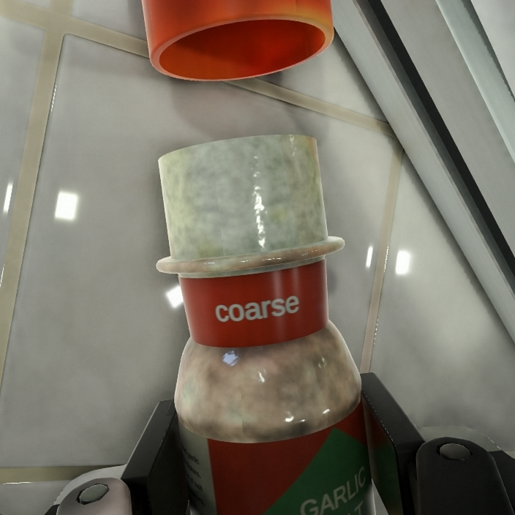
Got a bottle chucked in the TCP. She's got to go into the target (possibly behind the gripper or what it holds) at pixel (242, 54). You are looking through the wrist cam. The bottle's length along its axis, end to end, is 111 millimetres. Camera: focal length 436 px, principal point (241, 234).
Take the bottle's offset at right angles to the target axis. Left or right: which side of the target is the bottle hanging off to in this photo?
left

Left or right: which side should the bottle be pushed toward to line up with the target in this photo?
right

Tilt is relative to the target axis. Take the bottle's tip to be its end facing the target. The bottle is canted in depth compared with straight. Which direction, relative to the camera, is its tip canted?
Away from the camera

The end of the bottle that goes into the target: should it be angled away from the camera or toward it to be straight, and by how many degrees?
Toward the camera, 3°
